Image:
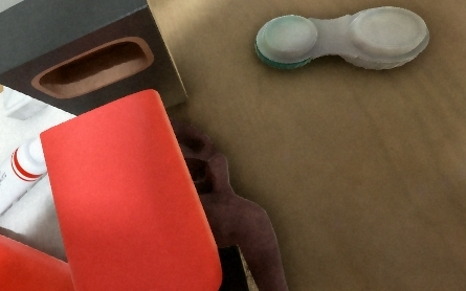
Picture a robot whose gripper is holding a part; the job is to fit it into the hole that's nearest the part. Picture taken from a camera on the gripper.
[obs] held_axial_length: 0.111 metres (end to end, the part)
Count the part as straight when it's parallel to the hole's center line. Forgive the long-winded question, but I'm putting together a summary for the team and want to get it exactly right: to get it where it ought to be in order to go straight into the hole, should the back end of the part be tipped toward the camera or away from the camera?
Toward
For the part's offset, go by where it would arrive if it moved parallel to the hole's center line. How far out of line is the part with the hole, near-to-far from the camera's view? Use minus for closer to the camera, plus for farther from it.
-4.4 mm
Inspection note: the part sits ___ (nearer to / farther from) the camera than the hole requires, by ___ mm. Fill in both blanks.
Nearer to, 4.4 mm
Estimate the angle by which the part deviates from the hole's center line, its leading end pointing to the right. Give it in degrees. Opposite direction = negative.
-9
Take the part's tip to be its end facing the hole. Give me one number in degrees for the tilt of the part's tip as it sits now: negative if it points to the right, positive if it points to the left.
+9°
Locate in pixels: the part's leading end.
x=100, y=113
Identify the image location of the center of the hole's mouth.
x=94, y=72
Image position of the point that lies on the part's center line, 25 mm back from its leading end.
x=124, y=189
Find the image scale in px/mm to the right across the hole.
2.5
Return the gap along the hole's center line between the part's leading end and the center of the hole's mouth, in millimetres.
19.9
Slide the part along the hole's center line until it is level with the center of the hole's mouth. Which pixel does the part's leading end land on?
x=94, y=65
